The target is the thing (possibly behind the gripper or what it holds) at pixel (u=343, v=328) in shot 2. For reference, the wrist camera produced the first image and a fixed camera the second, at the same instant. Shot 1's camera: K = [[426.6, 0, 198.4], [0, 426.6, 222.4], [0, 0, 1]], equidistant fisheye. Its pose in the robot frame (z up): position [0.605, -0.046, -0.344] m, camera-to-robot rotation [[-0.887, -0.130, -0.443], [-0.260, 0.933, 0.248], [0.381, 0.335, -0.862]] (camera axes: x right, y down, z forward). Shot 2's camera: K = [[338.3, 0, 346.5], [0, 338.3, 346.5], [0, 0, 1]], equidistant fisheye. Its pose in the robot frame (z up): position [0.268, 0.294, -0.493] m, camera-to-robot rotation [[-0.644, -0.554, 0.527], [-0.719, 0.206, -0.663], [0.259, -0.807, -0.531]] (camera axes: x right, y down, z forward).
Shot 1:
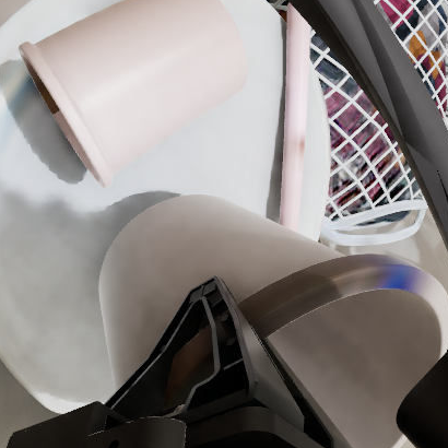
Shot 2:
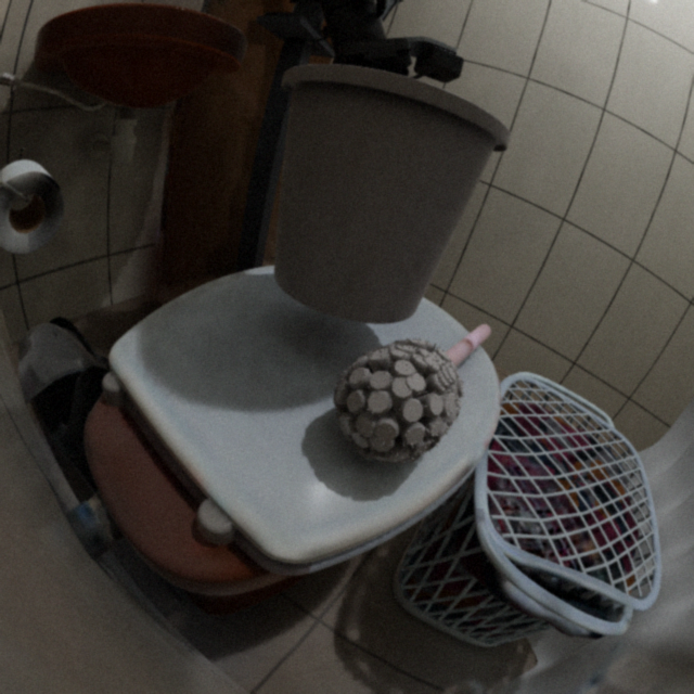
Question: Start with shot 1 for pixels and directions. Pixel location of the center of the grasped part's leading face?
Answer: (187, 279)

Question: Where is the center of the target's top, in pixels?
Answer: (164, 230)

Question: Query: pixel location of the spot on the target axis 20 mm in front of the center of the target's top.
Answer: (171, 238)

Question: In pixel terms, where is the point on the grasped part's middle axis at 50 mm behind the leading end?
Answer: (213, 313)

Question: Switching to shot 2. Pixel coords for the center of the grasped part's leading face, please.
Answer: (346, 285)

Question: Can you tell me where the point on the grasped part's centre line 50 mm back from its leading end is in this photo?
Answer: (360, 235)

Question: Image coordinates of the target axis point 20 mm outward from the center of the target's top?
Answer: (348, 312)

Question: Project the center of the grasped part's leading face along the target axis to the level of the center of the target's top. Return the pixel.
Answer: (332, 334)

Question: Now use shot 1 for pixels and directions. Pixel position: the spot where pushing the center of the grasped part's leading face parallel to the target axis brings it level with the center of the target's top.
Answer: (164, 251)

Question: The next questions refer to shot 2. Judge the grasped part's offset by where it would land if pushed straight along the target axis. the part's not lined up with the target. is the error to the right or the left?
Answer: to the left

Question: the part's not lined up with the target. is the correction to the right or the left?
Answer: to the right

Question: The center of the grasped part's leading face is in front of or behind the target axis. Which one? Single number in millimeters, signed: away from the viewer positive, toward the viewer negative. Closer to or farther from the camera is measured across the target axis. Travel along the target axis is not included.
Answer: -18

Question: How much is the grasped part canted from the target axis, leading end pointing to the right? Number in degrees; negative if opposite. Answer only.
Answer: 0.9

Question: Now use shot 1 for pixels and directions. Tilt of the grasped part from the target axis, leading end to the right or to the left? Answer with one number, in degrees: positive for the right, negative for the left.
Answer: 0.8

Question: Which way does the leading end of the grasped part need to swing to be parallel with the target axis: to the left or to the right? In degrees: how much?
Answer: left, 0.8 deg
